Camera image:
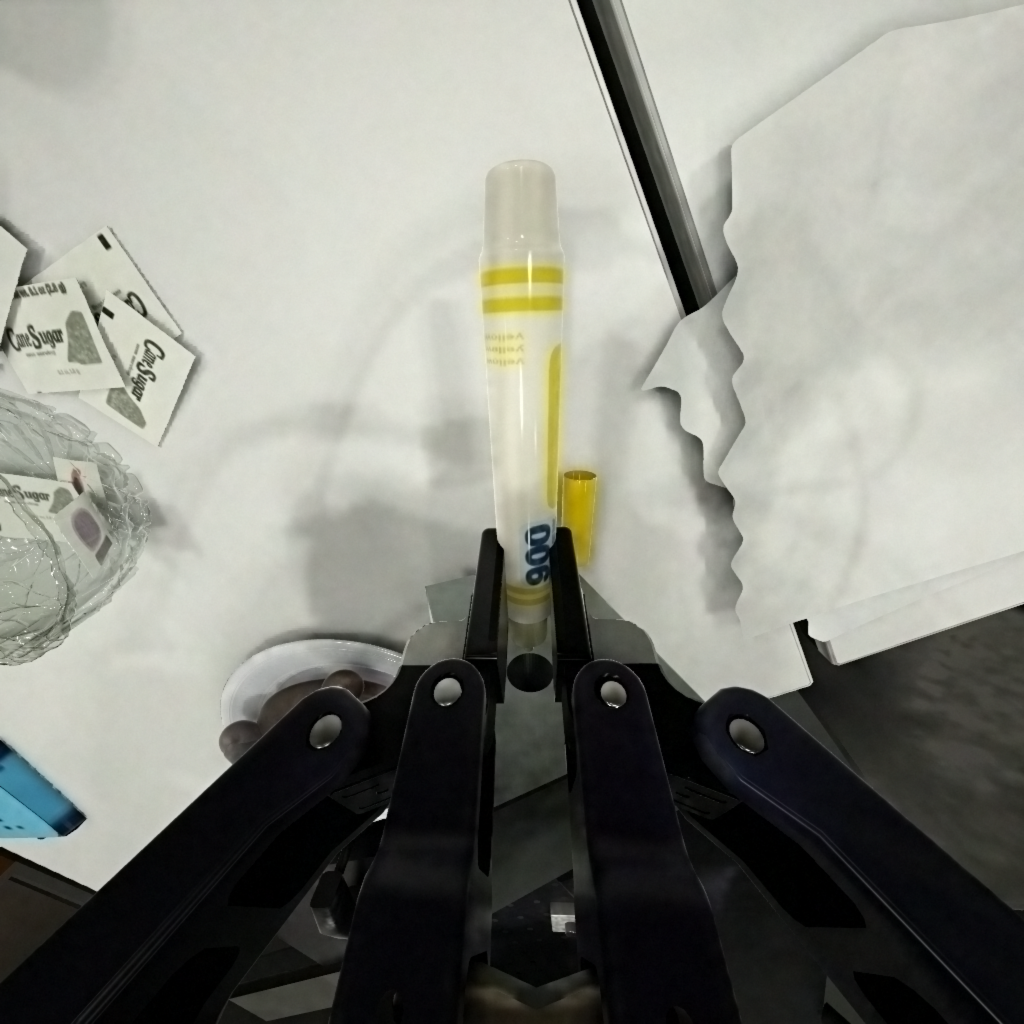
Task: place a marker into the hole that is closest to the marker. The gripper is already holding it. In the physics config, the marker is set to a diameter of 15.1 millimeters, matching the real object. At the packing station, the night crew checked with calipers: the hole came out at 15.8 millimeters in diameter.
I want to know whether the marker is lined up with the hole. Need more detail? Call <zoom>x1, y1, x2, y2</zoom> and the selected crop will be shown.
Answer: <zoom>400, 420, 700, 720</zoom>
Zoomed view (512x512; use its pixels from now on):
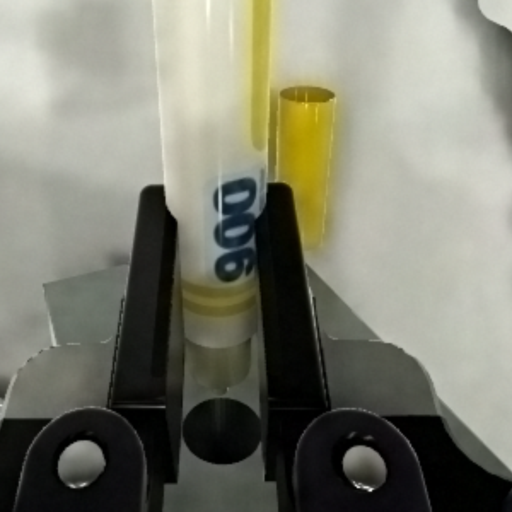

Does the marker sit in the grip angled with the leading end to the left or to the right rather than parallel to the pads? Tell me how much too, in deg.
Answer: 1° left

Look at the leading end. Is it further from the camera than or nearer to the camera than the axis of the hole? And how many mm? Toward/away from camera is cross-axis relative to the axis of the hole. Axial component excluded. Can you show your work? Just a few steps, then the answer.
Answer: Leading end at (219, 392), hole at (222, 429)
Gap along the axis ≈ 12.1 mm
Pushed straight in, it lands at (220, 438)
Its miss has a component of 9.6 px nearer to the camera
Scale that way ≈ 4.29 px/mm
Offset = 9.6 / 4.29 = 2.2 mm
Answer: 2.2 mm nearer

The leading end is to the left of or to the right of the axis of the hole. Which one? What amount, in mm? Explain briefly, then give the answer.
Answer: Leading end at (219, 392), hole at (222, 429)
Gap along the axis ≈ 12.1 mm
Pushed straight in, it lands at (220, 438)
Its miss has a component of 2.0 px to the left
Scale that way ≈ 5.11 px/mm
Offset = 2.0 / 5.11 = 0.4 mm
Answer: 0.4 mm left

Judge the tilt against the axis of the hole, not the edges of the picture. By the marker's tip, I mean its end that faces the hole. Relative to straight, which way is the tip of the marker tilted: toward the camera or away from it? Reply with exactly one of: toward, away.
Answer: away

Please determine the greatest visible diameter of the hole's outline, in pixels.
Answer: 80

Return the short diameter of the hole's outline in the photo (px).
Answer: 66

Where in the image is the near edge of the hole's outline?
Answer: (222, 464)

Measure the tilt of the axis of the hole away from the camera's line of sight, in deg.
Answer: 41

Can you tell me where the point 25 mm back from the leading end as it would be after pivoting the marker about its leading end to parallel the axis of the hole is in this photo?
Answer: (216, 280)

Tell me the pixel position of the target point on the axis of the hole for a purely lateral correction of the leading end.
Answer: (221, 383)
